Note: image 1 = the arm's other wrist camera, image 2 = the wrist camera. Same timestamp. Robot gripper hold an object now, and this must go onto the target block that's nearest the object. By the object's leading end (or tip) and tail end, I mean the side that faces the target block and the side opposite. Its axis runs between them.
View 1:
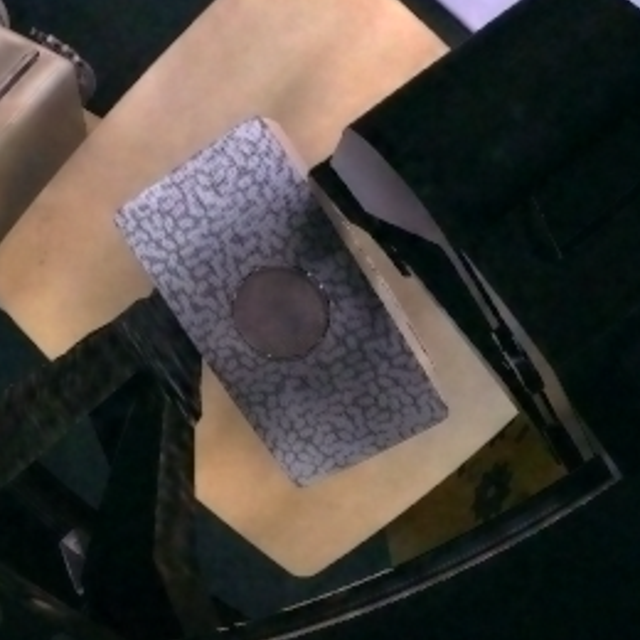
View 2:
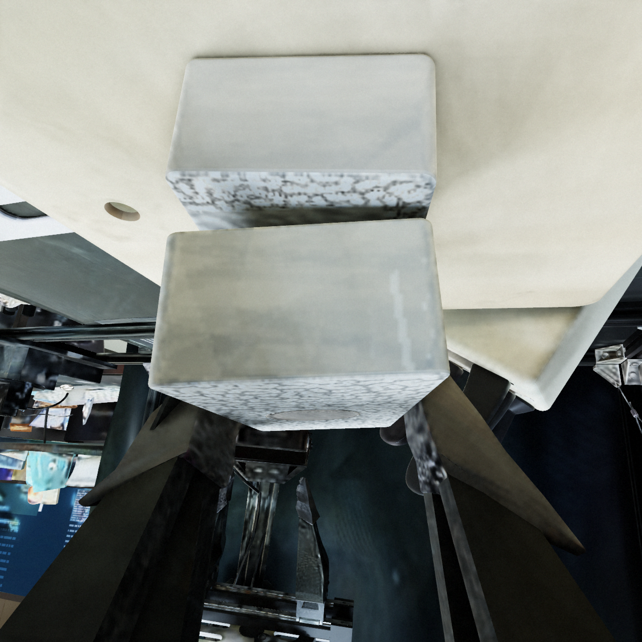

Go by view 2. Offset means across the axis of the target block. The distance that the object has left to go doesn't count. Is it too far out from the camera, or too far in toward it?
Too far out from the camera, 3.0 mm.
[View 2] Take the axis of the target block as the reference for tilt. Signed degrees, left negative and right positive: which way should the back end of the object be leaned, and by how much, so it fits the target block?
-6.1°
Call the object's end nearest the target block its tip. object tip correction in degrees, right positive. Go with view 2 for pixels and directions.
6.1
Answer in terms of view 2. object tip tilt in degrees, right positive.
-6.1
